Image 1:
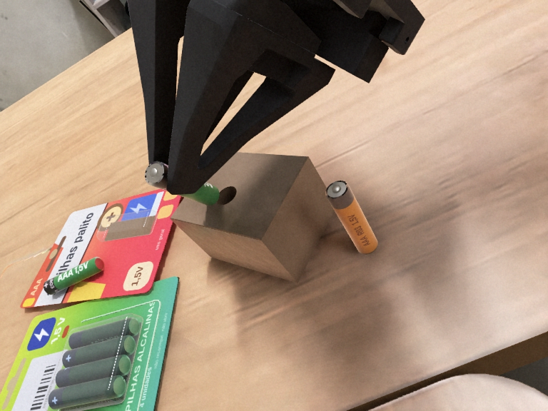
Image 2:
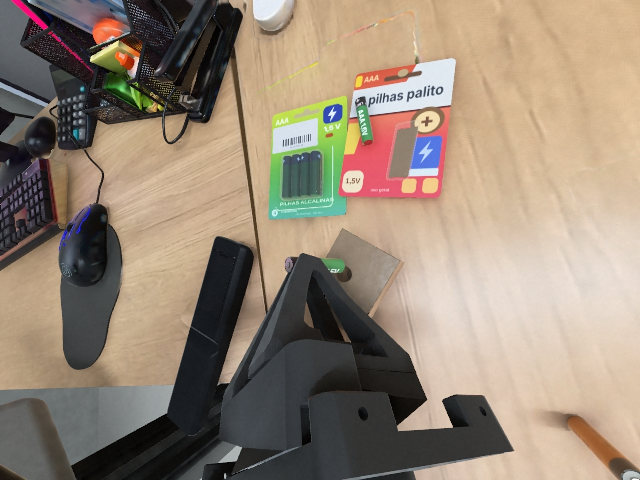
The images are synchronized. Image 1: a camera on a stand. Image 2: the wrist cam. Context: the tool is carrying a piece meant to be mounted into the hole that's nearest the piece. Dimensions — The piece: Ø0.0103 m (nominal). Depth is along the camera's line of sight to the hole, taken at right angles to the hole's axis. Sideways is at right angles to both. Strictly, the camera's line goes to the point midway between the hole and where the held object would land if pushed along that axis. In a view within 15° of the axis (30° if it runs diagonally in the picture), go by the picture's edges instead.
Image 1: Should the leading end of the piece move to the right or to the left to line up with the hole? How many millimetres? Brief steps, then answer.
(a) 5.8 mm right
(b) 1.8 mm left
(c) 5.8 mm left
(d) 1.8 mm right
Leading end at (210, 195), hole at (226, 195)
Gap along the axis ≈ 4.7 mm
Pushed straight in, it lands at (216, 201)
Its miss has a component of 11.6 px to the left
Scale that way ≈ 2.0 px/mm
Offset = 11.6 / 2.0 = 5.8 mm
Final answer: a
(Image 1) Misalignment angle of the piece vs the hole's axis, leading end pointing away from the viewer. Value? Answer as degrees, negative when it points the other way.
24
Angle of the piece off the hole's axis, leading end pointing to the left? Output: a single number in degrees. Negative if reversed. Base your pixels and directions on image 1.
-14
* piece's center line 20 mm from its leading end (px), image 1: (187, 186)
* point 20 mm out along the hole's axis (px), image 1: (204, 169)
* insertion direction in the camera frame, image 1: [0.44, 0.60, 0.67]
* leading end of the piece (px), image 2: (340, 265)
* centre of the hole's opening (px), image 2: (344, 274)
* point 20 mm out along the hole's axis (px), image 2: (334, 274)
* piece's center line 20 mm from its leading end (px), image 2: (318, 265)
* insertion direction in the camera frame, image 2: [0.40, 0.13, 0.91]
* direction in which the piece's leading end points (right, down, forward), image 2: [0.78, 0.09, 0.62]
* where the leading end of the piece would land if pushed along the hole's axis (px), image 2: (342, 266)
